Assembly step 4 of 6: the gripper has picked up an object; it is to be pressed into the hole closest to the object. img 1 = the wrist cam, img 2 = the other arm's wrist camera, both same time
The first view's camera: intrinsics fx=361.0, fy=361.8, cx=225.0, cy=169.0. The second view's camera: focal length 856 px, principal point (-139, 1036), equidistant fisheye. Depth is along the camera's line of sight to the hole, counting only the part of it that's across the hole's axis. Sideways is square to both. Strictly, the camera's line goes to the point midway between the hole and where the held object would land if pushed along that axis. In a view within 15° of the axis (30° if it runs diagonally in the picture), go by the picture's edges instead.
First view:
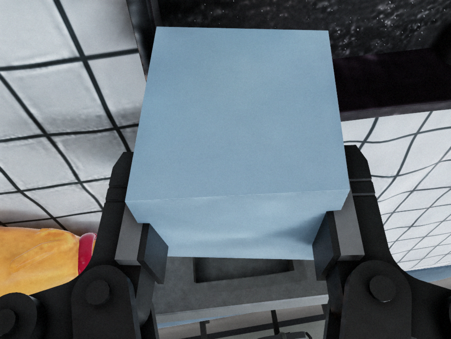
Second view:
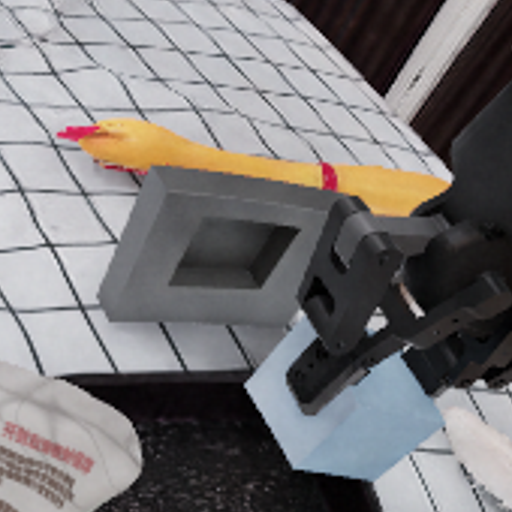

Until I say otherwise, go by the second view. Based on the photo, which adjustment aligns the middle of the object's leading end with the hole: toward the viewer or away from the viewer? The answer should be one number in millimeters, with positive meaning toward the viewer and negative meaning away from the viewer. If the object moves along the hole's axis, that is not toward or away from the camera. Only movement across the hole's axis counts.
-8.8

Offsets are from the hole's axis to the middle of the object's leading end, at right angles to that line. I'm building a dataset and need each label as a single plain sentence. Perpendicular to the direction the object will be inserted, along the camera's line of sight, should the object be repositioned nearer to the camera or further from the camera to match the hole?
It should be repositioned further from the camera.

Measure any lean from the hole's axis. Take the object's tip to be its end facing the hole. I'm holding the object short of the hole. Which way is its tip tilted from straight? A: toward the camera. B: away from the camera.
B

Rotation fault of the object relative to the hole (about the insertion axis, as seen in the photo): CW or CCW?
CW

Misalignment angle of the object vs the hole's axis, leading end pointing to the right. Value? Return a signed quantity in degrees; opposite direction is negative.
-3.2

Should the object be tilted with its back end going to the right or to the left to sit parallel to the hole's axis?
Left

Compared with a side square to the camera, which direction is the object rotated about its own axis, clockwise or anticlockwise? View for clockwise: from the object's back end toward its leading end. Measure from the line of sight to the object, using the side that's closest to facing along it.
Anticlockwise
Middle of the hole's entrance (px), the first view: (238, 229)
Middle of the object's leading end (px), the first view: (238, 185)
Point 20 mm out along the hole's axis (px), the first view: (238, 213)
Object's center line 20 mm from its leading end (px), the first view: (238, 156)
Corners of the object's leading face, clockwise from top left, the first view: (174, 125), (306, 126), (318, 260), (157, 256)
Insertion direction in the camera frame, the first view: [0.02, 0.53, 0.85]
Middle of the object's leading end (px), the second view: (318, 358)
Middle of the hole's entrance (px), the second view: (233, 256)
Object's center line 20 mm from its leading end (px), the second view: (339, 394)
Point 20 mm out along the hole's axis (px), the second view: (250, 286)
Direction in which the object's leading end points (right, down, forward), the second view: [-0.25, -0.97, -0.03]
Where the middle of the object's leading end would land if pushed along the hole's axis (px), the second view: (248, 238)
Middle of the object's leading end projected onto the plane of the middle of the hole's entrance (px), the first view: (237, 255)
